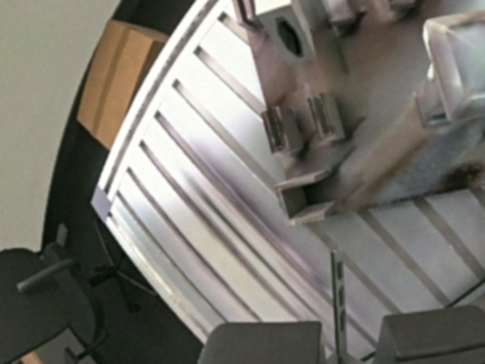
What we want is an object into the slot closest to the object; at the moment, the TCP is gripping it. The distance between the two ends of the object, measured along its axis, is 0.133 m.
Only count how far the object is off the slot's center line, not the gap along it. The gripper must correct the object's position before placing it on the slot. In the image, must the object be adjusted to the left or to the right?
To the left

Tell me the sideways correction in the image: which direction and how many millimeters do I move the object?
Left, 6.0 mm

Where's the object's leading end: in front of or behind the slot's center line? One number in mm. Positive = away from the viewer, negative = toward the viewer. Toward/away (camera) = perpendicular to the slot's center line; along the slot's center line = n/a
7.7

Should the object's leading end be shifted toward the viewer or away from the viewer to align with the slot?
toward

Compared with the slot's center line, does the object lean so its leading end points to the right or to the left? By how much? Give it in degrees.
6 degrees right

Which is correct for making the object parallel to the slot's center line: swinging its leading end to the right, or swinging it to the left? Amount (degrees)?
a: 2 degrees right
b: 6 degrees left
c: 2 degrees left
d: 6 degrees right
b

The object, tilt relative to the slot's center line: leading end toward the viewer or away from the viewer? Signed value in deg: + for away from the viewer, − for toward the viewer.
-3

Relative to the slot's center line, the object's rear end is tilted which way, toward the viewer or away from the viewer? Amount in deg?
3 degrees away

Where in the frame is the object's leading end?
[336, 250]

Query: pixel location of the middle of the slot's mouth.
[290, 39]

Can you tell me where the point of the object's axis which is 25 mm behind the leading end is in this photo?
[339, 296]

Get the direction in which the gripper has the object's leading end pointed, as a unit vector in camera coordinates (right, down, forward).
[-0.06, -1.00, 0.05]

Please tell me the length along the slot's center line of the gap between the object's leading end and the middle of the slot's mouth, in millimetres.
131.0

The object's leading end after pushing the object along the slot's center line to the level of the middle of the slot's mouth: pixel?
[301, 44]

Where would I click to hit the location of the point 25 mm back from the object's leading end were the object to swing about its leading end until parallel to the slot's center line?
[344, 296]
